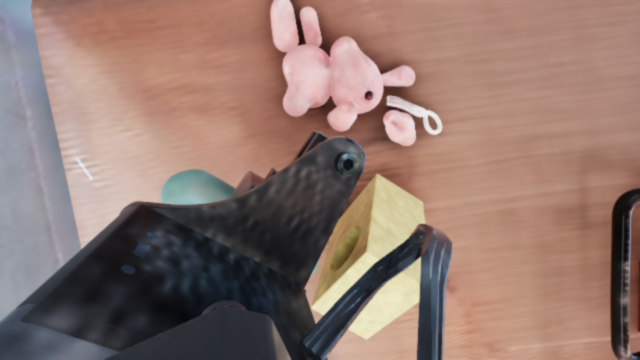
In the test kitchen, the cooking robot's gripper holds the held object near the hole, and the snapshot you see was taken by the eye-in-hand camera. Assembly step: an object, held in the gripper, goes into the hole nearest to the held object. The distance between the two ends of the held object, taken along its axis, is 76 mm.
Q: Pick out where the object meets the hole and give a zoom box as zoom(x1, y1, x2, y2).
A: zoom(90, 20, 430, 360)
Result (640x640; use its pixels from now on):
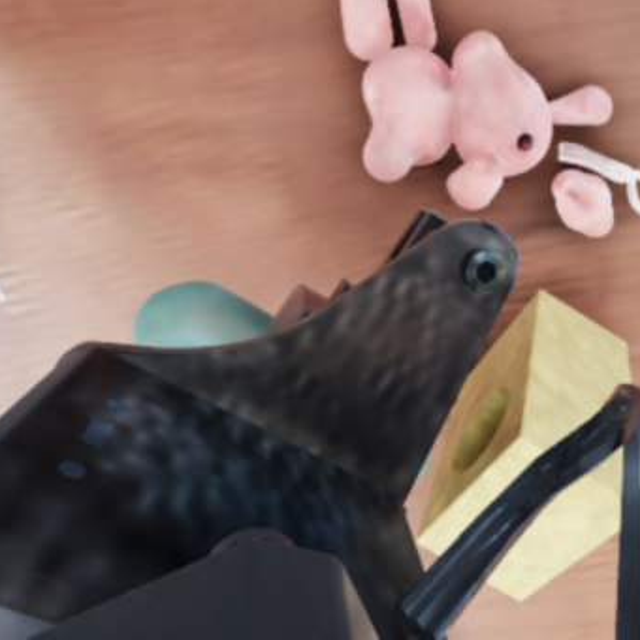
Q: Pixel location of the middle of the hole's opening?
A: (479, 430)
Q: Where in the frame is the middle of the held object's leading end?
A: (421, 468)
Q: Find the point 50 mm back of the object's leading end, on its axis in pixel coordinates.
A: (249, 364)
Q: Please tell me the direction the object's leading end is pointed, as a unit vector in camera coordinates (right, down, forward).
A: [0.79, 0.56, 0.26]
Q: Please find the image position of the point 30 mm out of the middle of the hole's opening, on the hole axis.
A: (381, 372)
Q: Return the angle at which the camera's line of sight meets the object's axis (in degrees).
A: 67°
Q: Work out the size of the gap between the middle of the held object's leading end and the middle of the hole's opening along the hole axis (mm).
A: 8.7 mm
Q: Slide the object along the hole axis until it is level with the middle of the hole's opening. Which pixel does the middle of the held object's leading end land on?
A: (450, 485)
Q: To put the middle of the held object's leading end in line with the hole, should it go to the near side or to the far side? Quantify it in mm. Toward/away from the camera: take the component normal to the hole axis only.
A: far side, 0.7 mm
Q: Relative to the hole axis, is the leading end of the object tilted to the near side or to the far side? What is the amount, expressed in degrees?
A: far side, 10°
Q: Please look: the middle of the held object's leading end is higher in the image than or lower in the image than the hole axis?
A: lower
